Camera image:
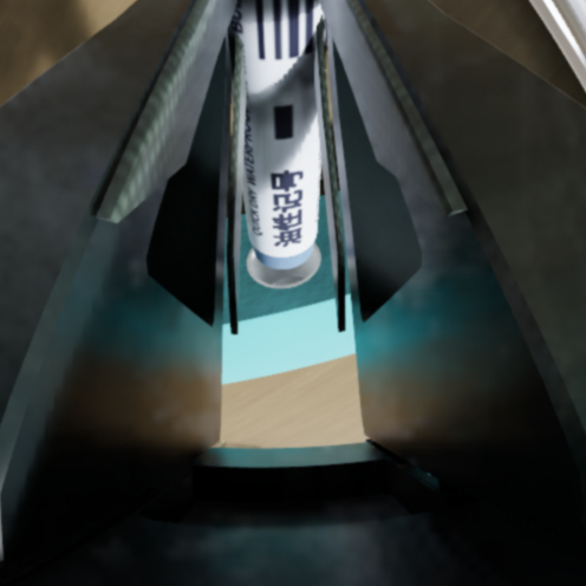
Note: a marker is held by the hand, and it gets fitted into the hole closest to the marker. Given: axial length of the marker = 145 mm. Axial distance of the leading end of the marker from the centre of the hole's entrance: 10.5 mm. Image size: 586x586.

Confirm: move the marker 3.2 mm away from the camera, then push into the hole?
No. Swing the marker's rear end 5° left, pivoting on its leading end. Then make that move, and push it straight in.

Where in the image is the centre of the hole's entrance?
[283, 259]

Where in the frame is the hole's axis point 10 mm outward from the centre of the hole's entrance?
[279, 240]

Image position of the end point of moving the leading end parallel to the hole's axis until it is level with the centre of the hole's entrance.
[287, 268]

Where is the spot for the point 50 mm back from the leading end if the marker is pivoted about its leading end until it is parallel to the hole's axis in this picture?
[255, 105]

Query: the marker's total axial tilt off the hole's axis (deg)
5°
